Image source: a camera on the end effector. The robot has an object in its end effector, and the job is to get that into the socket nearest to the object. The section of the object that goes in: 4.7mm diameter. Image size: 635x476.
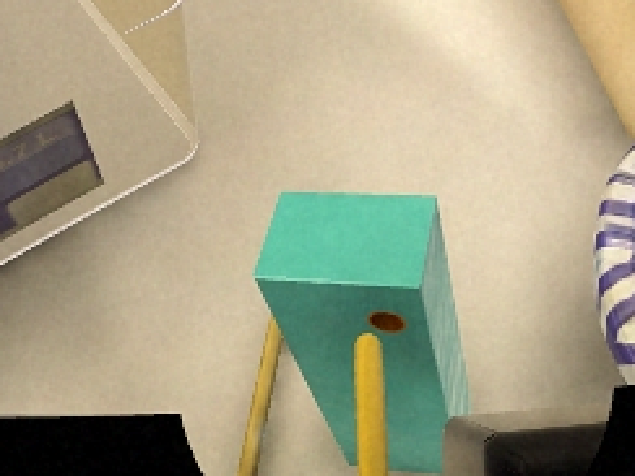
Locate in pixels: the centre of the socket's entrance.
(386, 322)
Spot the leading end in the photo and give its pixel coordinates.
(367, 338)
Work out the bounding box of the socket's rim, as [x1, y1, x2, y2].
[370, 313, 403, 330]
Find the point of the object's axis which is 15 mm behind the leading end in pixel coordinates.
(370, 417)
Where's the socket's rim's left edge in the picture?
(370, 318)
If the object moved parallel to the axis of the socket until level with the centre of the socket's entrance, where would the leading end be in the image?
(374, 307)
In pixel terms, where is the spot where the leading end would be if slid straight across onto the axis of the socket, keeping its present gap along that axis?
(380, 353)
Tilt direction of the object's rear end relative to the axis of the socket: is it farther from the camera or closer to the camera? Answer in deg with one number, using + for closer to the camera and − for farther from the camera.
2
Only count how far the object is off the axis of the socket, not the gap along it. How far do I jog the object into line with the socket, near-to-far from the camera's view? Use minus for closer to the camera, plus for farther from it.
+4.1 mm
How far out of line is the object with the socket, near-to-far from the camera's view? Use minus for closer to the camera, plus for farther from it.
-4.1 mm
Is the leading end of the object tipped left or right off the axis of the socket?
Left
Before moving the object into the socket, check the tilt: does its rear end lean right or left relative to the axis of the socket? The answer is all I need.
Right
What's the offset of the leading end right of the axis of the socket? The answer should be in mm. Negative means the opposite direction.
-2.7
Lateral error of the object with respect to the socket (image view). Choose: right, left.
Left
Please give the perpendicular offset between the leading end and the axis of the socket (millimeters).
4.9 mm
